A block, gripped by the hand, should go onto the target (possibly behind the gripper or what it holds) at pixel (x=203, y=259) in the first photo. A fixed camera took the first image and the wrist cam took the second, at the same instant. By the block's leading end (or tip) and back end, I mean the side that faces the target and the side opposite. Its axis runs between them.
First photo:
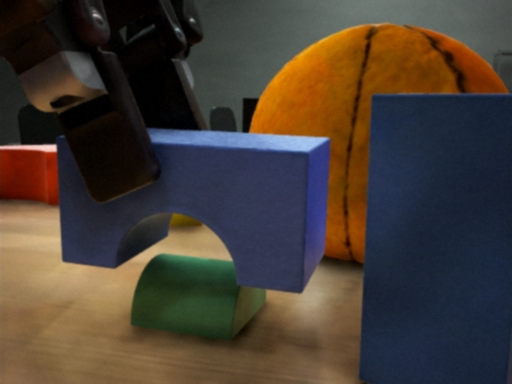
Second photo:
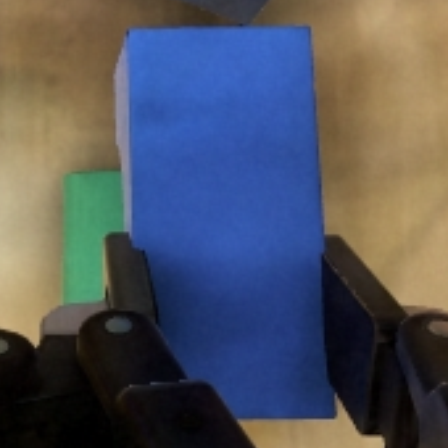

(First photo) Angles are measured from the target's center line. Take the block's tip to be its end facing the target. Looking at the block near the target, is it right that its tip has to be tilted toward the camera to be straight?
Yes

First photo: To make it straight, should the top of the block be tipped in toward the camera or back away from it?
It should be tipped 3 degrees back away from the camera.

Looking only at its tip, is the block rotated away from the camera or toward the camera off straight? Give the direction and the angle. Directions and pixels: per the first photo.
Away from the camera, 3°

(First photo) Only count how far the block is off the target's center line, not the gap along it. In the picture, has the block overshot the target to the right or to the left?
It has overshot to the left.

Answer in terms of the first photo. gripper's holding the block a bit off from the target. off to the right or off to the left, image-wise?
to the left

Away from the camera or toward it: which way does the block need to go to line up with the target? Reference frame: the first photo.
away
